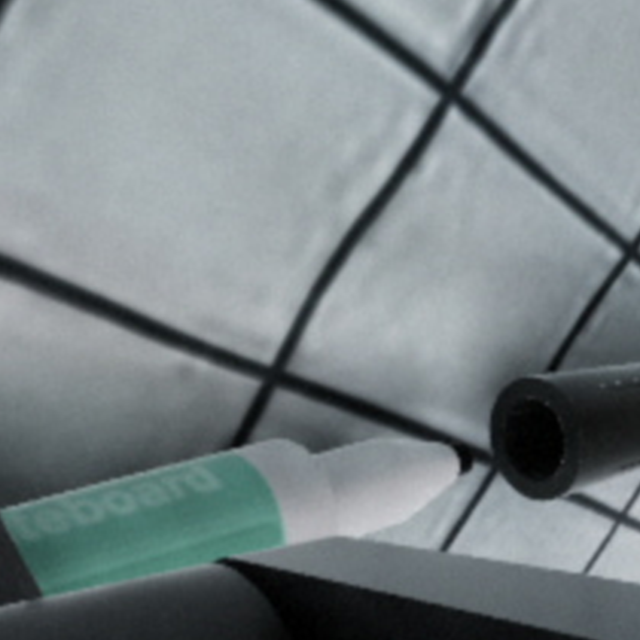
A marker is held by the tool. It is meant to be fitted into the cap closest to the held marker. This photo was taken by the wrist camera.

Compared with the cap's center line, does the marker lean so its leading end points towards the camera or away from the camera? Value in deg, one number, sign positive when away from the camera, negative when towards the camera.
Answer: 3

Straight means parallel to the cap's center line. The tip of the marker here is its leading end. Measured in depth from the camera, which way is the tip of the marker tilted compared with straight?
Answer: Away from the camera

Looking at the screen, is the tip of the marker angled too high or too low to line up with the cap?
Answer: Too high

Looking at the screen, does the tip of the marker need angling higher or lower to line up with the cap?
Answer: Lower

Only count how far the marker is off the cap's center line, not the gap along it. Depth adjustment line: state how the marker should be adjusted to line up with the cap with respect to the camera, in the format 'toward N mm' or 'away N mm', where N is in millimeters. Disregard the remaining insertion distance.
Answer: toward 4.0 mm

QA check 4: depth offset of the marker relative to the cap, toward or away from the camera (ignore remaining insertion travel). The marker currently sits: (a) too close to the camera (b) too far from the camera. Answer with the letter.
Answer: b

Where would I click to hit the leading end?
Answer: [462, 458]

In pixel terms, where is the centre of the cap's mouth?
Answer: [532, 439]

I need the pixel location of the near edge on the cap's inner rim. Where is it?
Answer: [562, 433]

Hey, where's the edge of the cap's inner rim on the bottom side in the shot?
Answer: [542, 479]

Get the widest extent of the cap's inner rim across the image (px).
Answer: 81 px

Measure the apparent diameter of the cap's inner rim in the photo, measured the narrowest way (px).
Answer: 58 px

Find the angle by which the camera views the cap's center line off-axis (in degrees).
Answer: 42°

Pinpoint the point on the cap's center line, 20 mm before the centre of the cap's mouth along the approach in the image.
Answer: [418, 466]

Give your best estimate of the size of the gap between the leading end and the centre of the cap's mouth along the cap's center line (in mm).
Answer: 9.1 mm

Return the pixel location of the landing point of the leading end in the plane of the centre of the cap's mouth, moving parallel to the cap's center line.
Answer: [511, 446]

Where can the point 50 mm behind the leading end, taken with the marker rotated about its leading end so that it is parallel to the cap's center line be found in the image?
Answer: [92, 546]
